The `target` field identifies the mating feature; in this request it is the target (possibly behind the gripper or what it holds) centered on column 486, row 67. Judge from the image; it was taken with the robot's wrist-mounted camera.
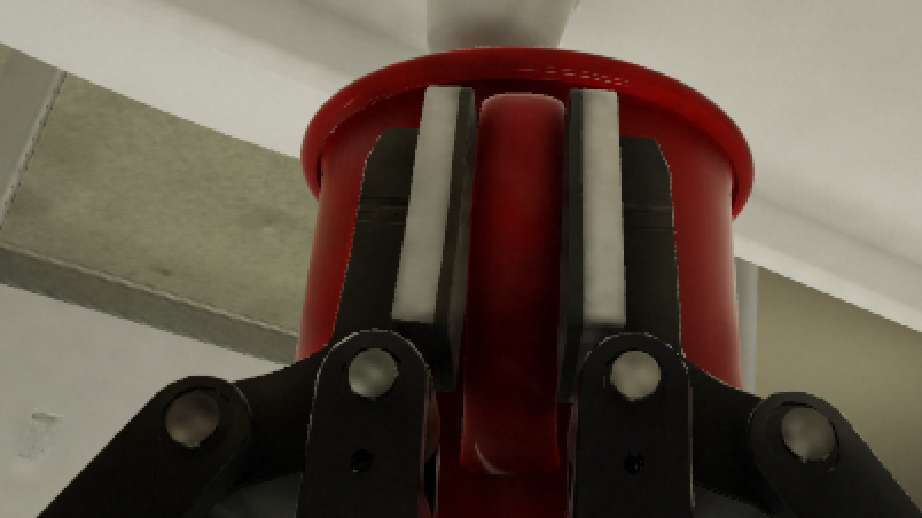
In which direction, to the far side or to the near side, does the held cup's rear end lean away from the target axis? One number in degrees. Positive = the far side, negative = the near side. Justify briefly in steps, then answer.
If it were straight, the held cup would be seen about 62° from end-on
It's seen about 61° from end-on
Its rear end leans 62 - 61 = 1° to the near side, so its leading end points to the far side
Answer: -1
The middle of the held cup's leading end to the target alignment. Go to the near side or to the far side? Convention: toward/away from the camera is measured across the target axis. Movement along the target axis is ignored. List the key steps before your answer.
Leading end at (527, 168), target at (486, 67)
Gap along the axis ≈ 24.1 mm
Pushed straight on, it lands at (542, 72)
Its miss has a component of 3.8 px to the near side
Scale that way ≈ 2.5 px/mm
Offset = 3.8 / 2.5 = 1.5 mm
Answer: Far side
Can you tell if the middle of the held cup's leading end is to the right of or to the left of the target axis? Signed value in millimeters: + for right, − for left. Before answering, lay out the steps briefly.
Leading end at (527, 168), target at (486, 67)
Gap along the axis ≈ 24.1 mm
Pushed straight on, it lands at (542, 72)
Its miss has a component of 55.6 px right
Scale that way ≈ 4.56 px/mm
Offset = 55.6 / 4.56 = 12.2 mm
Answer: +12.2
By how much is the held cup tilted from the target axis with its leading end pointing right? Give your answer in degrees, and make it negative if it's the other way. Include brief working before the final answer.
Leading end at (527, 168)
50 mm back along its center line: (516, 407)
If it were straight, that would be at (491, 406)
The difference has a component of 24.9 px right
At about 5.45 px/mm, that's 24.9 / 5.45 = 4.6 mm
Its rear end leans asin(4.6 / 50) = 5° that way, so its leading end points left
Answer: -5
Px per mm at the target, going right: 4.6
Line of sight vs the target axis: 57°
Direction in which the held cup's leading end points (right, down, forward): [0.03, -0.86, 0.52]
